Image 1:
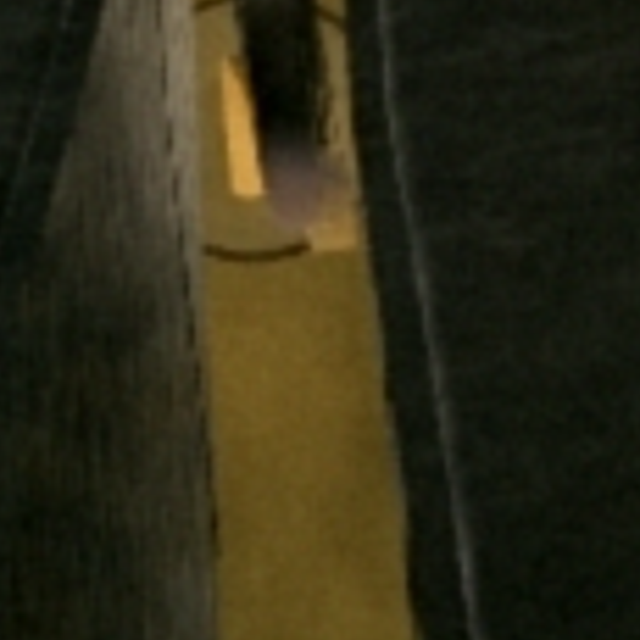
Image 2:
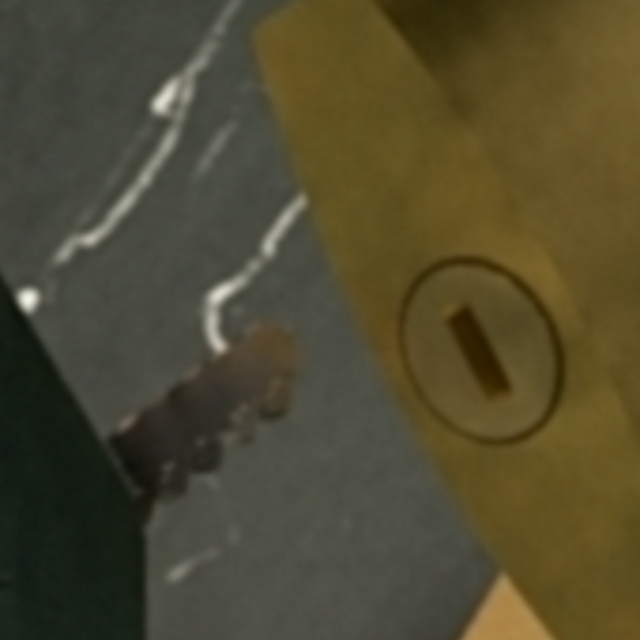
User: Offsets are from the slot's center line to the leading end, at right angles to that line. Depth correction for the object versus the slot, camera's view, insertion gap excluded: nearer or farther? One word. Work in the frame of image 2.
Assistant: nearer

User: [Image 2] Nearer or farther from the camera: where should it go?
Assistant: nearer

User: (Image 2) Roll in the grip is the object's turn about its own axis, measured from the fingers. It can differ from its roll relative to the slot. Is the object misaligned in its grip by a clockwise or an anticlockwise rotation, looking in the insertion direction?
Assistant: Anticlockwise

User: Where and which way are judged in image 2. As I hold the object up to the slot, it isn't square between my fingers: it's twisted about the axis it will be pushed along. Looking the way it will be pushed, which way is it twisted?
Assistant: Counterclockwise

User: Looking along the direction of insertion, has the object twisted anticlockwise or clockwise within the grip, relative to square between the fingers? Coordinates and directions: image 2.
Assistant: anticlockwise

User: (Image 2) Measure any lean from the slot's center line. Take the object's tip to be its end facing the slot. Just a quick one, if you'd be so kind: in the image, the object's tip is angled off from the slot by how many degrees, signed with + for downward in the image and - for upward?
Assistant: -5°

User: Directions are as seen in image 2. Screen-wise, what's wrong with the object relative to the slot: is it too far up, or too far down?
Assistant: It's too far up on the screen.

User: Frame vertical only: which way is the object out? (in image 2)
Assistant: Toward the top
